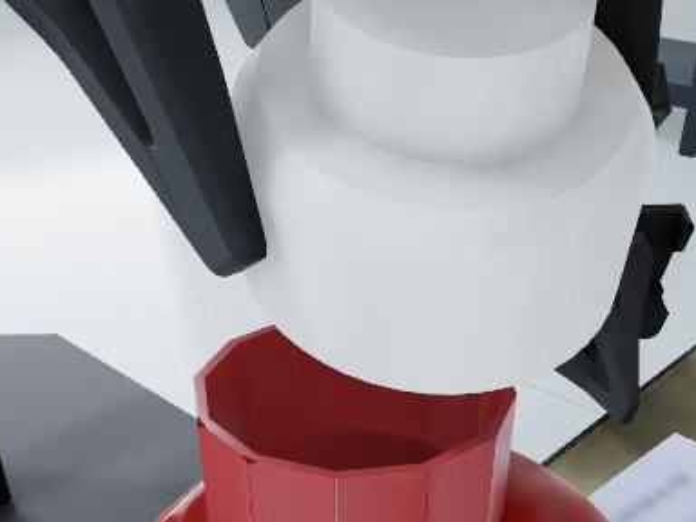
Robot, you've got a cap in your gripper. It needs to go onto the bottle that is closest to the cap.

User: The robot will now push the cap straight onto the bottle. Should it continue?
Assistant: Not yet. Swing the cap's top 2 degrees left and 20 degrees to the far side, pivoting on its leading end. Shift the cap 8.8 mm left and 5.8 mm to the near side. Then guide it straight on.
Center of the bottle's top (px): (352, 383)
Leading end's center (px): (426, 243)
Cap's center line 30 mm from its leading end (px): (452, 3)
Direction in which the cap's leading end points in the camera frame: [0.00, 0.53, 0.85]
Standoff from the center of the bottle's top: 16.2 mm
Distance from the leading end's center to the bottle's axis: 10.5 mm
